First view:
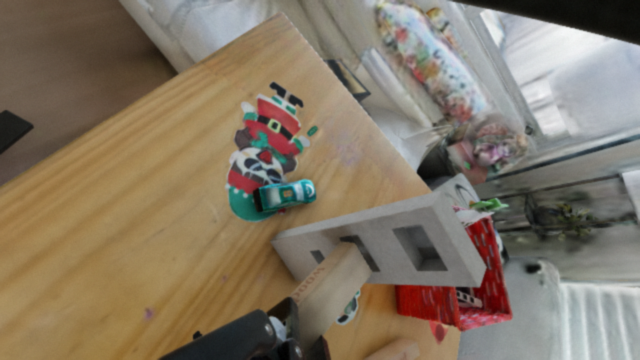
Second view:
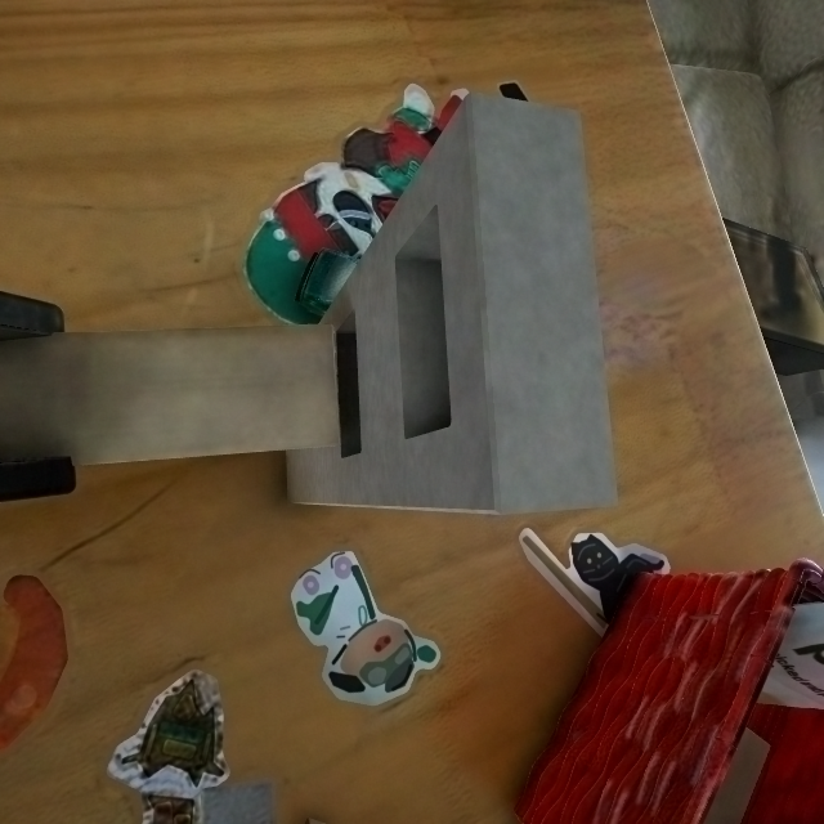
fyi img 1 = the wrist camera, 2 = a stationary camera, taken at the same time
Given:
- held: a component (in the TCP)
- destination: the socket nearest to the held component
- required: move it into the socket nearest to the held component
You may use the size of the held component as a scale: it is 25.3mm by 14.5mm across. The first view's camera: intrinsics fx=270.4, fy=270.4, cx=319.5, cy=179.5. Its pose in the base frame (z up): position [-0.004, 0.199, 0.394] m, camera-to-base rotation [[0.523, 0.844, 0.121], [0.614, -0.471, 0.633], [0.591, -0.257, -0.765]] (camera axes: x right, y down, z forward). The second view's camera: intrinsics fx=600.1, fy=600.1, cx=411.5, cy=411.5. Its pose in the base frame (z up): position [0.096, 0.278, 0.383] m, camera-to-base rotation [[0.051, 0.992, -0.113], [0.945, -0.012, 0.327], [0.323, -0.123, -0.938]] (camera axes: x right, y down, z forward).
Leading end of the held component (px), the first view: [356, 256]
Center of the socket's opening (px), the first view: [359, 254]
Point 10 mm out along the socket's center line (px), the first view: [351, 263]
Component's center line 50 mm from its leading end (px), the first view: [305, 315]
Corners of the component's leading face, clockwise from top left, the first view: [341, 241], [355, 242], [373, 272], [358, 269]
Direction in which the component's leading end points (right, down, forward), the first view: [0.66, -0.53, 0.53]
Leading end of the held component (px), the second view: [334, 386]
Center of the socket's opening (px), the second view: [347, 387]
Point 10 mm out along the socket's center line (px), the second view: [301, 387]
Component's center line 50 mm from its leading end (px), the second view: [83, 400]
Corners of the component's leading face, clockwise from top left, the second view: [333, 322], [341, 445], [335, 443], [328, 333]
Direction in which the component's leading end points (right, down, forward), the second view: [0.97, -0.06, 0.21]
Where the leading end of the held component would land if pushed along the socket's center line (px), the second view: [347, 386]
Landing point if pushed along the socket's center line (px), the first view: [358, 253]

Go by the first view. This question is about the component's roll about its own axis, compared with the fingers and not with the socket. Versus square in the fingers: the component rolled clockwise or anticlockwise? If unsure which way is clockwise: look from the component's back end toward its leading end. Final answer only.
Clockwise

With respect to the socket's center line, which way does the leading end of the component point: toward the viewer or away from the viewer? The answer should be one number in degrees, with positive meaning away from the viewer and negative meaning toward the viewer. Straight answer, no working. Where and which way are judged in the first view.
-7

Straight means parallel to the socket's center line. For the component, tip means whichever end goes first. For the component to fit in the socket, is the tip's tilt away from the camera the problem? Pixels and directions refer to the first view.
No

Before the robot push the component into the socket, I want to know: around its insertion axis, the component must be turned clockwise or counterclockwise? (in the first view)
Counterclockwise

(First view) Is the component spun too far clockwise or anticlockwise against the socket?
clockwise
